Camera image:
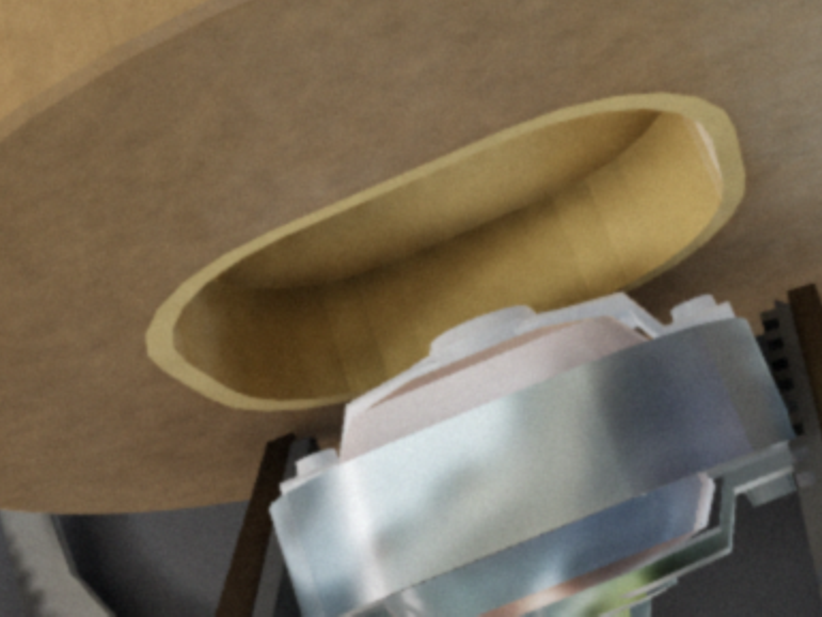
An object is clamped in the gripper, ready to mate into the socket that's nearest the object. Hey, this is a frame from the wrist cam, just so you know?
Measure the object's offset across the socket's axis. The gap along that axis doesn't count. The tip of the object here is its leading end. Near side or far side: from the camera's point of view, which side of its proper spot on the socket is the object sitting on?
Far side

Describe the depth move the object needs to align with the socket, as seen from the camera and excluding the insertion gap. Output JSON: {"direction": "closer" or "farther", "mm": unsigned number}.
{"direction": "closer", "mm": 15.6}

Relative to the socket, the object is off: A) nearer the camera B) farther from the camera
B

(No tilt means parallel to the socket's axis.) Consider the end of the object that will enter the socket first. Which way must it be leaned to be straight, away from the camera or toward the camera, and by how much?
Away from the camera, 10°
